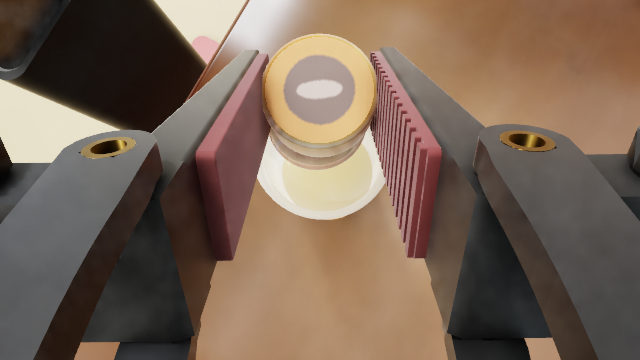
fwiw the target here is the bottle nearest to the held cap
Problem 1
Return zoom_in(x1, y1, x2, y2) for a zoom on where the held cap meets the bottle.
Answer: zoom_in(220, 40, 440, 260)
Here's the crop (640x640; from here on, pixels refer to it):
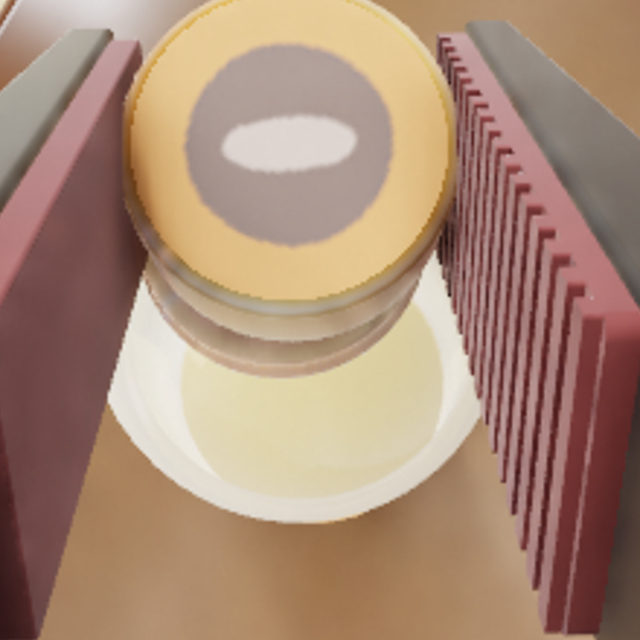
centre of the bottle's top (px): [279, 221]
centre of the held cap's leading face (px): [291, 186]
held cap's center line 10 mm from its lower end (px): [289, 156]
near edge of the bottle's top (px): [302, 363]
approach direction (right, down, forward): [0.04, 0.11, 0.99]
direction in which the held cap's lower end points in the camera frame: [0.01, 0.09, 1.00]
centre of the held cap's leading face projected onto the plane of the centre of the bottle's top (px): [295, 220]
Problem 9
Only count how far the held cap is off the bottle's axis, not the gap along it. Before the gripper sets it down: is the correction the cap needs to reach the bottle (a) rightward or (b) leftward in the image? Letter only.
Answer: b
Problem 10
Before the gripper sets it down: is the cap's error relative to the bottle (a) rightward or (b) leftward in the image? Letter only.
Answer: a
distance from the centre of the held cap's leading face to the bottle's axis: 1.9 mm
